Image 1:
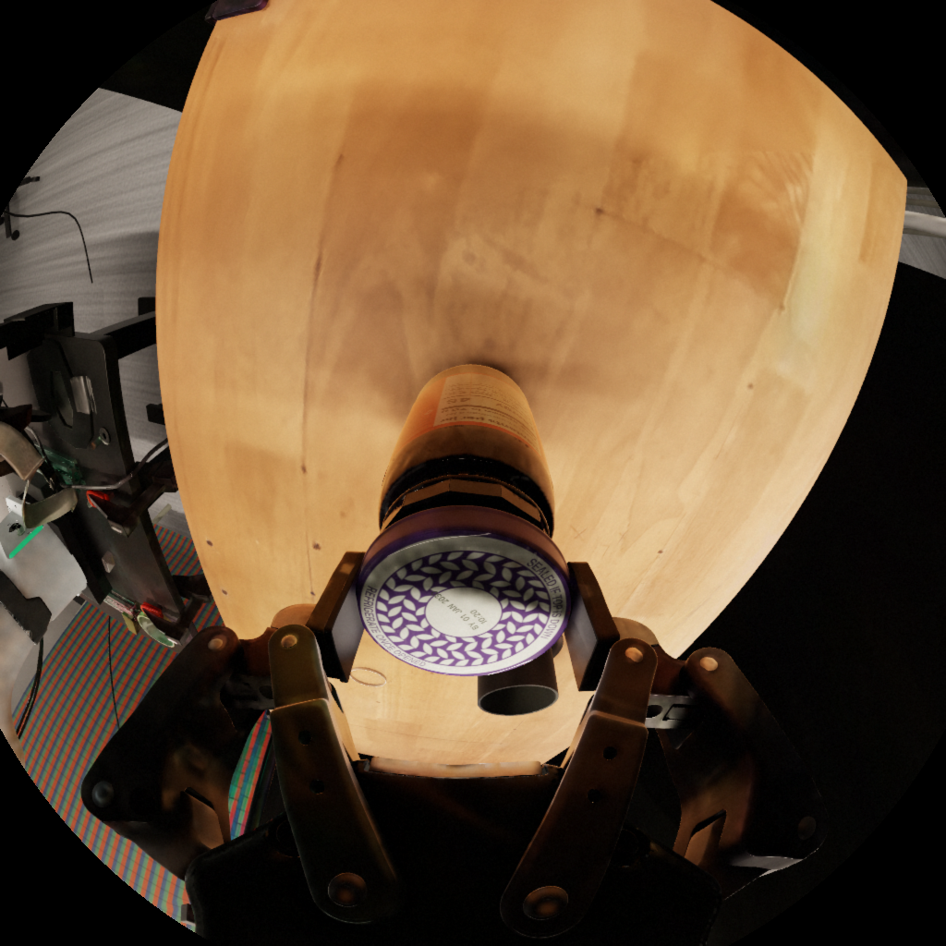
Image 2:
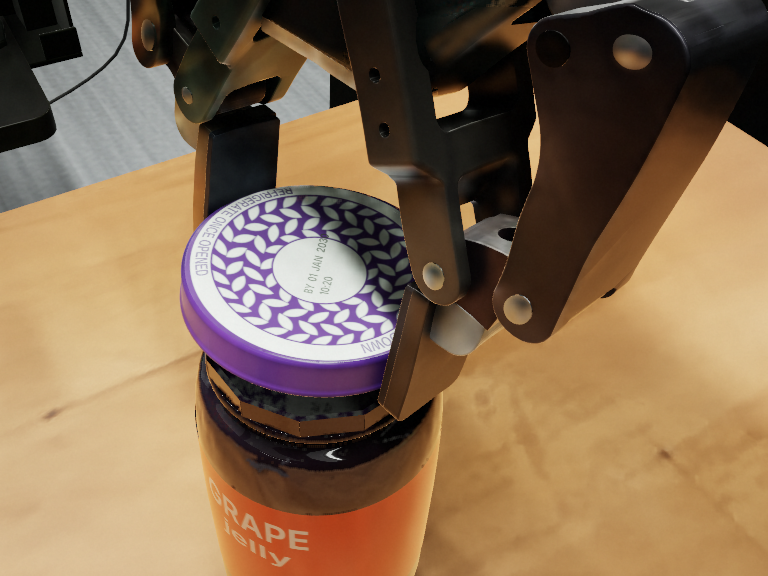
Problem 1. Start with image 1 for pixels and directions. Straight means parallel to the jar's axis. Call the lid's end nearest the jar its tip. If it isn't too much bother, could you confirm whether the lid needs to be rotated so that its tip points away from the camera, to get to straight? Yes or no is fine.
No

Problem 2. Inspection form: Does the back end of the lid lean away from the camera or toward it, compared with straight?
The back end leans 6° toward the camera.

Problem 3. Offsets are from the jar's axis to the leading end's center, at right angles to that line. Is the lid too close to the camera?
No.

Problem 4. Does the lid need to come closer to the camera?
Yes.
